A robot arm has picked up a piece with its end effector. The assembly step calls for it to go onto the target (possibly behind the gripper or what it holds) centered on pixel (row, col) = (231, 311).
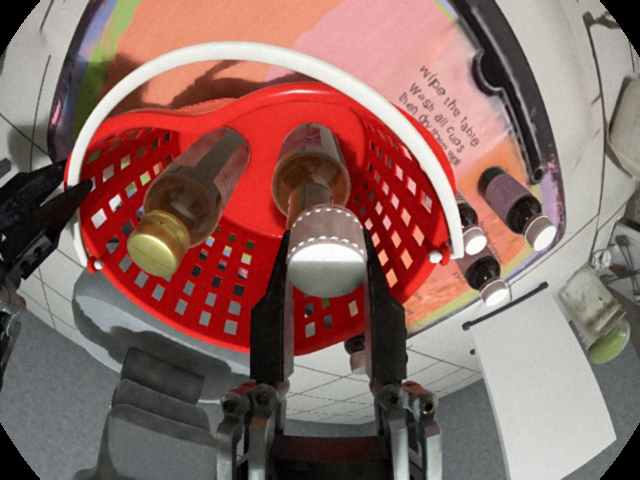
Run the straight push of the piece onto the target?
No. Tilt the piece's back end 3 deg to the right, pivoting on its leading end. Shift the piece 7.4 mm to the left and 3.3 mm away from the viewer. Then push it straight on.
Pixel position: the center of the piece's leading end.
[327, 232]
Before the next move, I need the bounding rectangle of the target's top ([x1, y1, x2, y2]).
[286, 209, 336, 249]
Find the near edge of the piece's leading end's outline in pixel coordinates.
[326, 202]
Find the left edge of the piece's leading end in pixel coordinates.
[293, 232]
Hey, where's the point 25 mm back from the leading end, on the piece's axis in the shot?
[326, 273]
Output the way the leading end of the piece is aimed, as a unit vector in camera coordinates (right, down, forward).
[0.03, -0.64, 0.77]
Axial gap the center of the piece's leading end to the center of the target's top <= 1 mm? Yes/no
no
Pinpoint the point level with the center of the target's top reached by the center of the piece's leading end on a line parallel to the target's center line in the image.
[326, 224]
